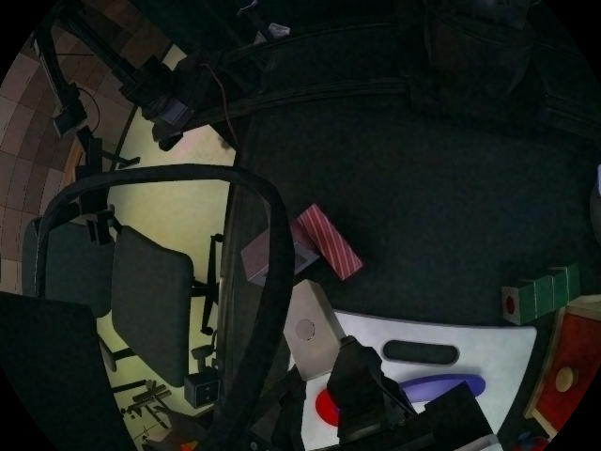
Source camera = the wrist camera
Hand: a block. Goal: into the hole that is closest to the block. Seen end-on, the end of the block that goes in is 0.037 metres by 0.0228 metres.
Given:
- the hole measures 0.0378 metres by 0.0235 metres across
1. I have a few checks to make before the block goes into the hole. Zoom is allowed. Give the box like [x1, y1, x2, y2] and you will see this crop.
[180, 210, 390, 420]
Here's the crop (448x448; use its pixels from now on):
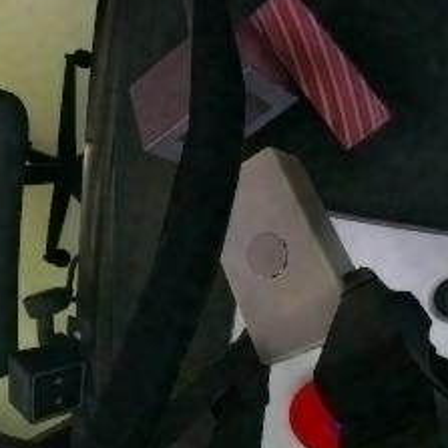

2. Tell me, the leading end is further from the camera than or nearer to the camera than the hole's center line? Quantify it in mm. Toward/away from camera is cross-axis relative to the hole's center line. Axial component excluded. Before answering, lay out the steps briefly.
Leading end at (247, 173), hole at (225, 123)
Gap along the axis ≈ 28.5 mm
Pushed straight in, it lands at (225, 117)
Its miss has a component of 5.8 px nearer to the camera
Scale that way ≈ 1.34 px/mm
Offset = 5.8 / 1.34 = 4.3 mm
Final answer: Nearer, 4.3 mm

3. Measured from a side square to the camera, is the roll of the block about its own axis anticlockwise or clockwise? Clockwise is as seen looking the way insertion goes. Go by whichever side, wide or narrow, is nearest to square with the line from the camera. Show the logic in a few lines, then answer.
Across its leading end, its midline runs from (212, 194) to (284, 149)
Square to the camera, that would run from (204, 190) to (290, 156)
So it's rolled about 25° anticlockwise
Final answer: Anticlockwise

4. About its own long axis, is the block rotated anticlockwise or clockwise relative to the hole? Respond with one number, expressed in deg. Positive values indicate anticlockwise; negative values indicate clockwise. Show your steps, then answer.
Across its leading end, its midline runs from (212, 194) to (284, 149)
Matched to the hole, that would run from (213, 195) to (284, 149)
So it's rolled about 1° clockwise
Final answer: -1

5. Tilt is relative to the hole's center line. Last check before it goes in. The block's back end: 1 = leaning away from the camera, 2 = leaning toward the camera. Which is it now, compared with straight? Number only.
1

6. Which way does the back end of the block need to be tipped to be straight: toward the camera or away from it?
The back end needs to be tipped toward the camera.
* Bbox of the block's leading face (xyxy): [195, 143, 297, 198]
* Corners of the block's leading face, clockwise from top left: (195, 190), (269, 143), (297, 155), (228, 198)
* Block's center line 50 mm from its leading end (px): (297, 292)
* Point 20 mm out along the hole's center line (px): (240, 161)
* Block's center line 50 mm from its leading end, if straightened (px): (296, 290)
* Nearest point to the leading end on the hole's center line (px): (247, 178)
